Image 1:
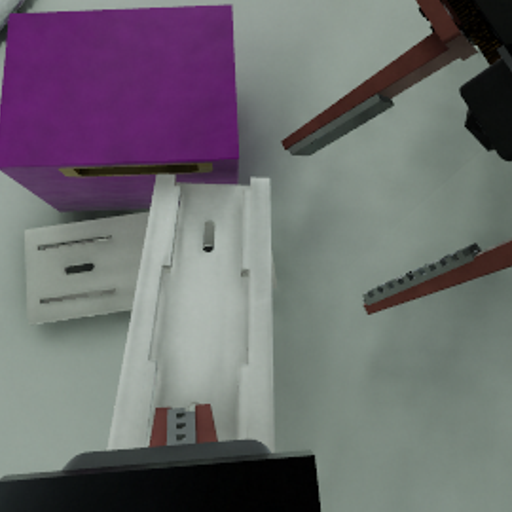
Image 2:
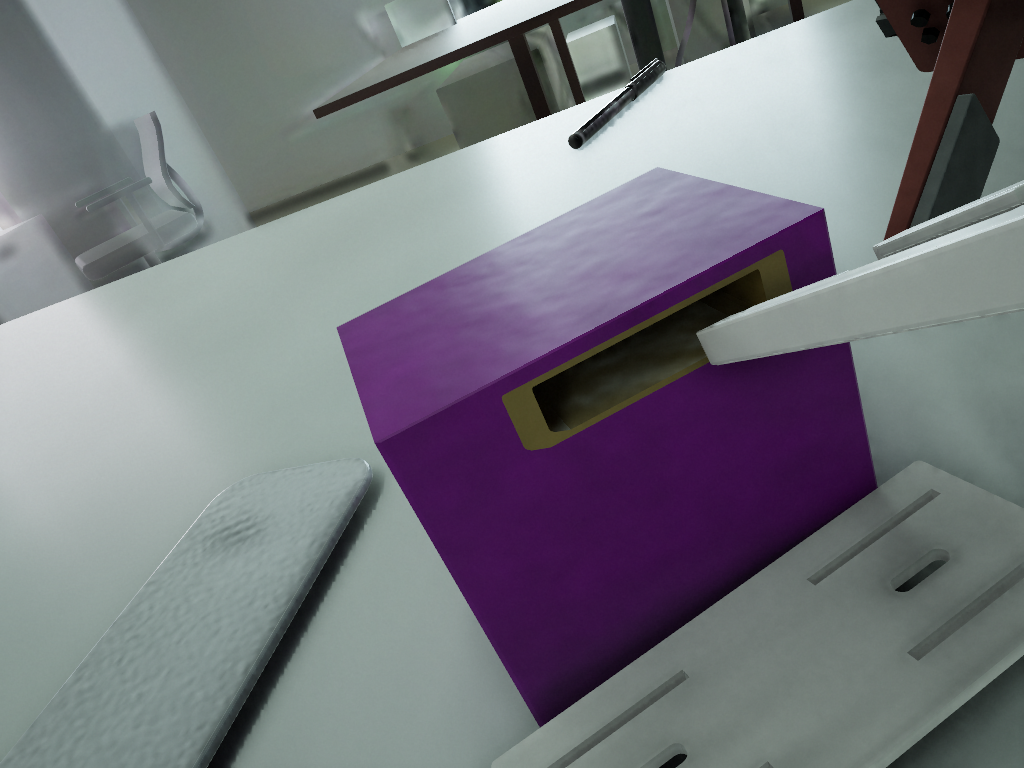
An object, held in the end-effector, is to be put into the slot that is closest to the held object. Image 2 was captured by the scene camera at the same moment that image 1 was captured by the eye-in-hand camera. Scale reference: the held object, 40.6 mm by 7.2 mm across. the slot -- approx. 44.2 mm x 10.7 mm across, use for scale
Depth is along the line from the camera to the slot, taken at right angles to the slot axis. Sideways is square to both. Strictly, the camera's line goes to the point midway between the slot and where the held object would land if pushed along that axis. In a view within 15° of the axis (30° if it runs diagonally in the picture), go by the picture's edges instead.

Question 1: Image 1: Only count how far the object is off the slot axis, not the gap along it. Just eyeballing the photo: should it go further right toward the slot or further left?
It should go further left.
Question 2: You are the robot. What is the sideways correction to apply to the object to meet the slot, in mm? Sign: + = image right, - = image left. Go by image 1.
-27.3 mm
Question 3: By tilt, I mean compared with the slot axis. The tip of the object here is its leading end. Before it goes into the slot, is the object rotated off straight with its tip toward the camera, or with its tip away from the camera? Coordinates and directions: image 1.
It's rotated with its tip away from the camera.
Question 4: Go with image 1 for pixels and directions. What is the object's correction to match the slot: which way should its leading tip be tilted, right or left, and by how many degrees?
Left, 6.5 degrees
